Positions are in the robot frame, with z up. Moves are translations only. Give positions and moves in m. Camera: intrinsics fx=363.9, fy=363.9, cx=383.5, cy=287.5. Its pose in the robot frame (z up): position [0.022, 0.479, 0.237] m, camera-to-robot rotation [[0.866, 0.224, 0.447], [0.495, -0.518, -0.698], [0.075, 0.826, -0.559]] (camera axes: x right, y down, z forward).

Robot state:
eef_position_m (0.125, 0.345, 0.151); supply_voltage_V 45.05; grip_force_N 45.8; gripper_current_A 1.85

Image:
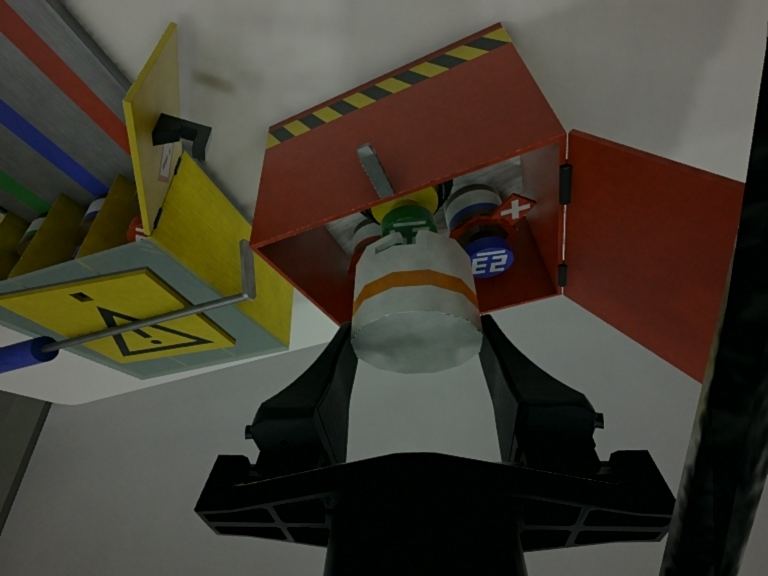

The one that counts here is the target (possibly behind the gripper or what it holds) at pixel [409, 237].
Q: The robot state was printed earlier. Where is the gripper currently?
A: (0.125, 0.345, 0.151)

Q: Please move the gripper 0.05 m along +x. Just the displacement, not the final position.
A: (0.050, 0.000, 0.000)
